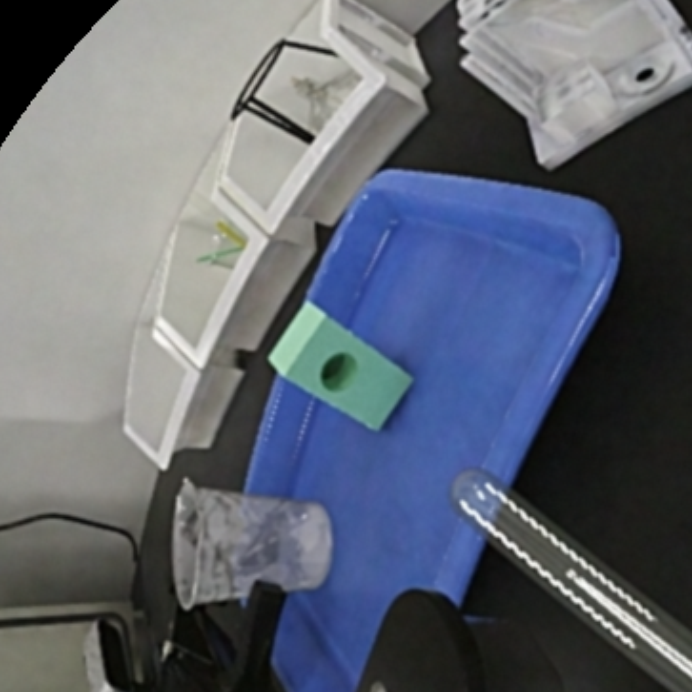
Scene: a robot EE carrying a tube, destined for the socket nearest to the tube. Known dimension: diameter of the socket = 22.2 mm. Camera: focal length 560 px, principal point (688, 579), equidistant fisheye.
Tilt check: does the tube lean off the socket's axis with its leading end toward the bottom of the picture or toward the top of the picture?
Up
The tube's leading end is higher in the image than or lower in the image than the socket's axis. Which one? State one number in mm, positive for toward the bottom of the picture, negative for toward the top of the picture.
-11.8
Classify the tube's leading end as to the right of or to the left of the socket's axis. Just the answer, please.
Left
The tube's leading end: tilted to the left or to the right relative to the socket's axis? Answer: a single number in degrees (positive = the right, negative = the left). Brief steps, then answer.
Leading end at (457, 479)
50 mm back along its center line: (562, 567)
If it were straight, that would be at (547, 556)
The difference has a component of 15.0 px to the right
At about 3.1 px/mm, that's 15.0 / 3.1 = 4.8 mm
Its tail end leans asin(4.8 / 50) = 6° that way, so its leading end points to the left
Answer: -6
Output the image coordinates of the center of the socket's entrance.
(339, 372)
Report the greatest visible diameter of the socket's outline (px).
42 px
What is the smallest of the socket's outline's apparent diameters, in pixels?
34 px
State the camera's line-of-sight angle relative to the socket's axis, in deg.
29°
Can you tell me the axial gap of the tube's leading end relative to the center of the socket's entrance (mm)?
139.4 mm
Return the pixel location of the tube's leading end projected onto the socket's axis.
(475, 494)
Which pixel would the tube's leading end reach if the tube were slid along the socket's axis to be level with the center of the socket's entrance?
(324, 359)
